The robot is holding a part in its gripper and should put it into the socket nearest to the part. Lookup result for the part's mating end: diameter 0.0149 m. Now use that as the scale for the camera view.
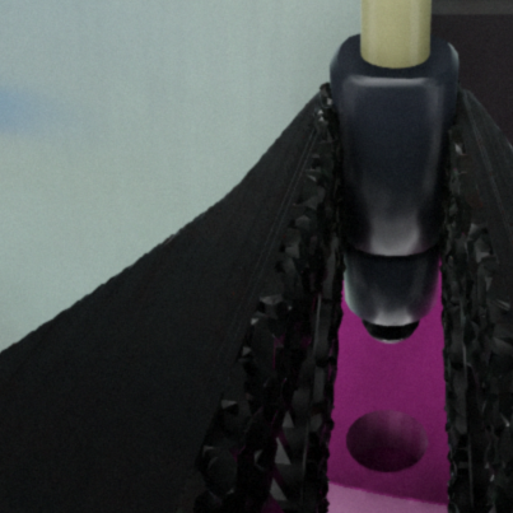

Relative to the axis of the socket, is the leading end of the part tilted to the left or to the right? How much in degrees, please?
right, 1°
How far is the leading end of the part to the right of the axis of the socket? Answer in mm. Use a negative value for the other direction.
0
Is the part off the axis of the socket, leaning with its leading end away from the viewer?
no
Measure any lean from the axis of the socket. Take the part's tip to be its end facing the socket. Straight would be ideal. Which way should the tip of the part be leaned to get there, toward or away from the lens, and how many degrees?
Away from the lens, 2°
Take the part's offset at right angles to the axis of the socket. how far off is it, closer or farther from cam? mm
farther, 3 mm
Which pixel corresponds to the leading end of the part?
(390, 327)
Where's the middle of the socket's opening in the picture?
(387, 440)
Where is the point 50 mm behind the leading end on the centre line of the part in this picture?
(394, 71)
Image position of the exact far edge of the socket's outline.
(388, 409)
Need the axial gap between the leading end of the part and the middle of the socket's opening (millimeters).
35 mm
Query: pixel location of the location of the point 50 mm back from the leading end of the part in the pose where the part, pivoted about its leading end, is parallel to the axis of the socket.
(399, 76)
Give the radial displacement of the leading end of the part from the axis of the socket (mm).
3 mm
